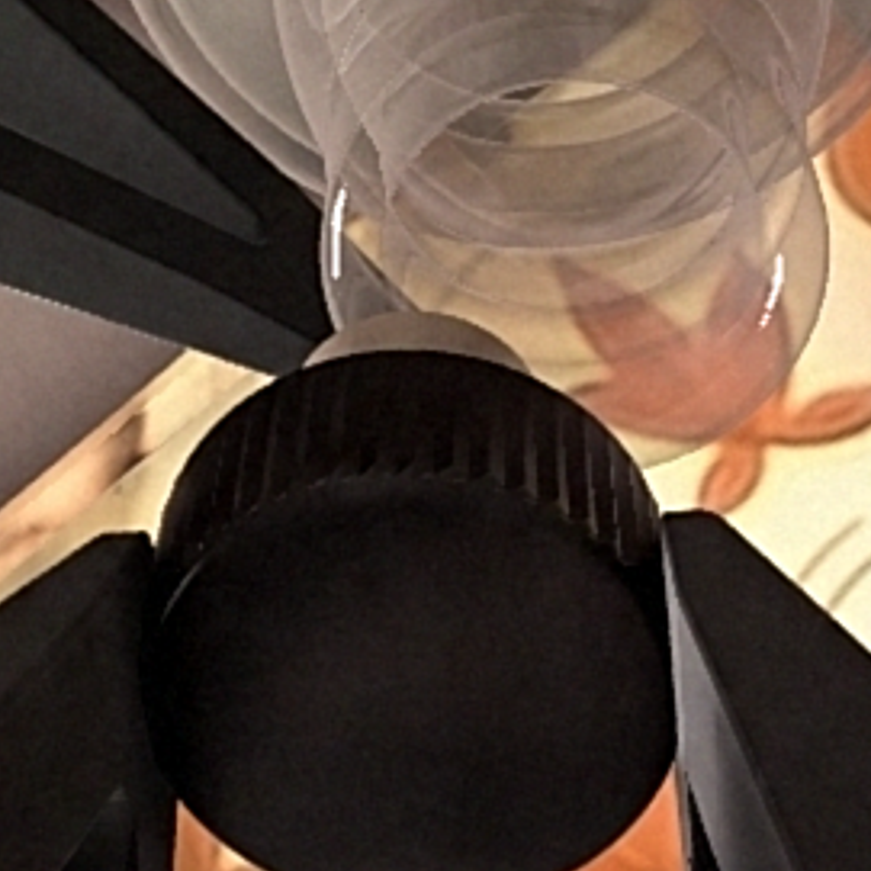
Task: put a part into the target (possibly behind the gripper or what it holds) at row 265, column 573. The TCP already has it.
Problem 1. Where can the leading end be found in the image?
(416, 411)
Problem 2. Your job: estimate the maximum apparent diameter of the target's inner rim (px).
391 px
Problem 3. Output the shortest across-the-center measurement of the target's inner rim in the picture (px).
348 px
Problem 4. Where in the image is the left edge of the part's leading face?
(290, 411)
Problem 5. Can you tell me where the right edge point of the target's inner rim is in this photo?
(771, 264)
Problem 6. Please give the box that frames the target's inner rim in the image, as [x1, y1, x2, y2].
[379, 85, 769, 433]
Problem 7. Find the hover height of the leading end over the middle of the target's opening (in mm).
1.1 mm
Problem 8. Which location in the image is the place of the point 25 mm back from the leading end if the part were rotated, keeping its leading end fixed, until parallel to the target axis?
(405, 651)
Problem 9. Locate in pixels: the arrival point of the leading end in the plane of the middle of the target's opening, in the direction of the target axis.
(416, 402)
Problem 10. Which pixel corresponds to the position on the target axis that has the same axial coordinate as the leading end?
(573, 273)
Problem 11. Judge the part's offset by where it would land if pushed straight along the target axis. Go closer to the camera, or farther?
Closer.
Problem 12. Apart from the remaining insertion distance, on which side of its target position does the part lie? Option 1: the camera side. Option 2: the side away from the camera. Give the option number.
2
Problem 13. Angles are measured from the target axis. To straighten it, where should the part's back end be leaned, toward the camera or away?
It should be leaned toward the camera.
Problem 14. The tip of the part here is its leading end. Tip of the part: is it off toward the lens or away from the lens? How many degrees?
Toward the lens, 4°
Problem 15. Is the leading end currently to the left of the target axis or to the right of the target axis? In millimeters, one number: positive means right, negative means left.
-9.5
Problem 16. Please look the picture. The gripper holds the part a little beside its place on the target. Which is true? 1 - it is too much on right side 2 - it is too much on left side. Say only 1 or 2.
2
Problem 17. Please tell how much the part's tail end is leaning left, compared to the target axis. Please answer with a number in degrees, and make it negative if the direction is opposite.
0
